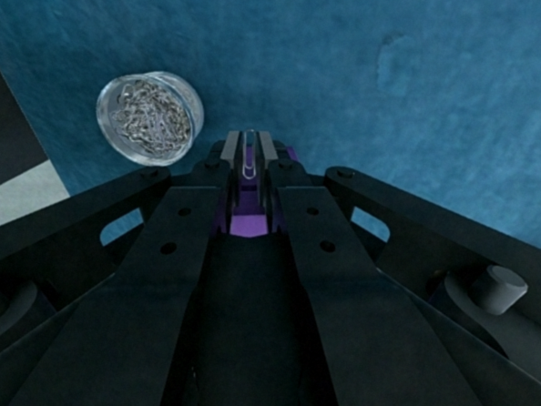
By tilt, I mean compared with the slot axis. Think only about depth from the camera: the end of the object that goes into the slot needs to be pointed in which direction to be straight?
Away from the camera

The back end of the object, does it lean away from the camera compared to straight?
Yes

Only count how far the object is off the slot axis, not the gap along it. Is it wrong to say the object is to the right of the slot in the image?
No
